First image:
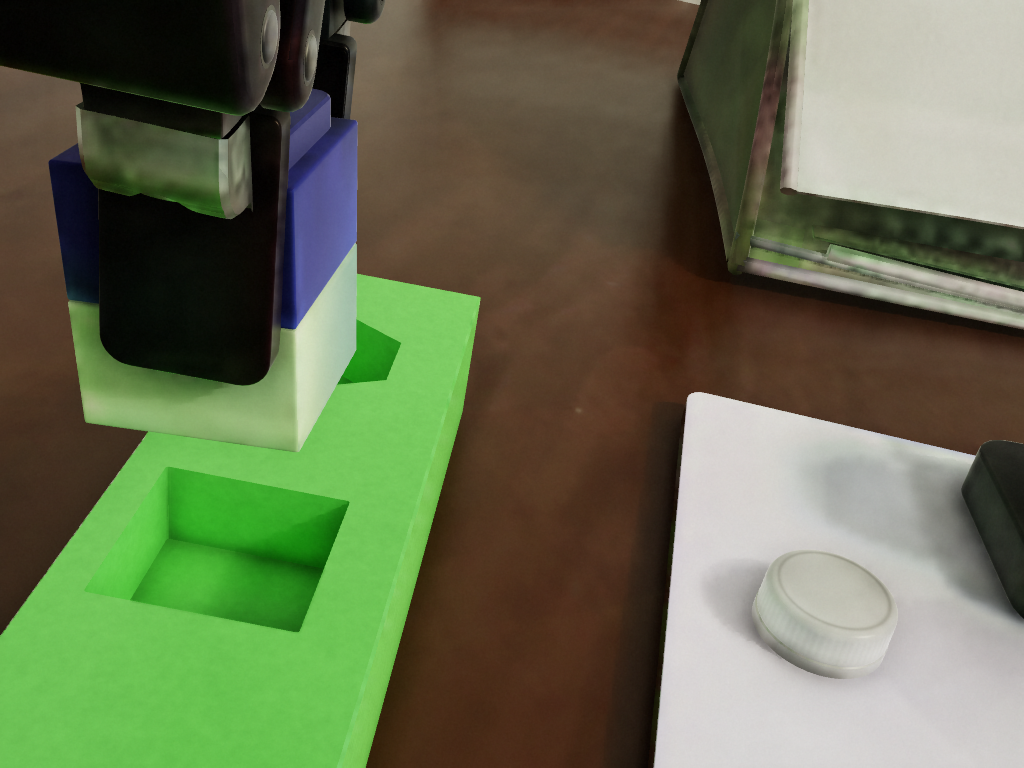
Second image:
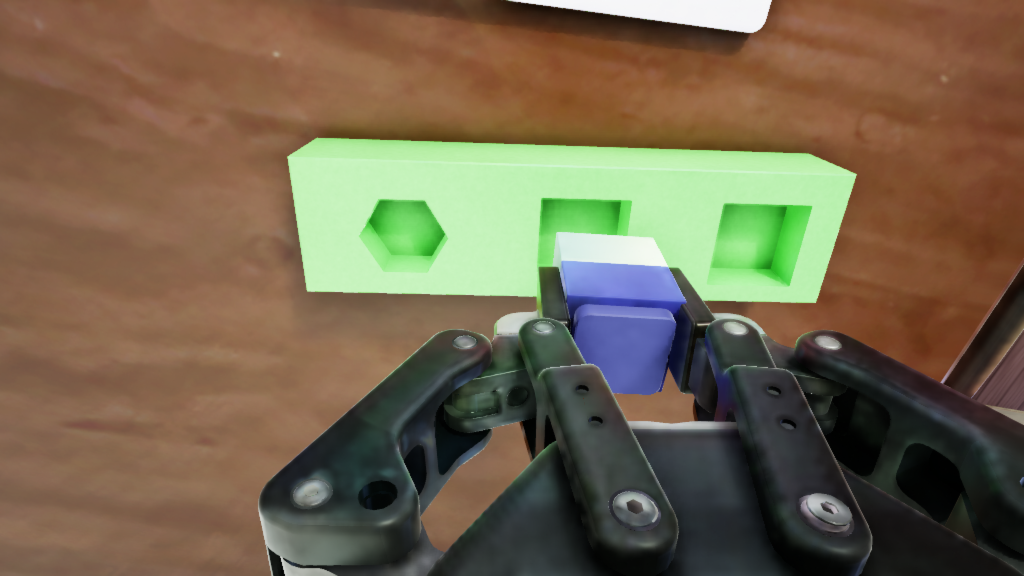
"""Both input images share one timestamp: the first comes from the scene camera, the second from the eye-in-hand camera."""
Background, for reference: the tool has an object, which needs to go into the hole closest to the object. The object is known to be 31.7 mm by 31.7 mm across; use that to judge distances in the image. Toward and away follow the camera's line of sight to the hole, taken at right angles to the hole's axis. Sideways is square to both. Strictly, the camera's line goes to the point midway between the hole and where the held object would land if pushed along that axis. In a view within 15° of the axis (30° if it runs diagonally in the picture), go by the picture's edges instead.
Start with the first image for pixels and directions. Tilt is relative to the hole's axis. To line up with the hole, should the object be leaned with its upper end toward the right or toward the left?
Its upper end should be leaned toward the right.
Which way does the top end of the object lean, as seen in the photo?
Left
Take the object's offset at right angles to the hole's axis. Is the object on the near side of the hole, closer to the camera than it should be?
Yes
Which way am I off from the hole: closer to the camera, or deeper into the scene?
Closer to the camera.
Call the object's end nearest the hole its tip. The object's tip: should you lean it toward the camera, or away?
away
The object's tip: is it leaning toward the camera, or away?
toward
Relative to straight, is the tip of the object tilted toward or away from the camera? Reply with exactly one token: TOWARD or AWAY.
TOWARD
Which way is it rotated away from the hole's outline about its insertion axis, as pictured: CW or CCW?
CW
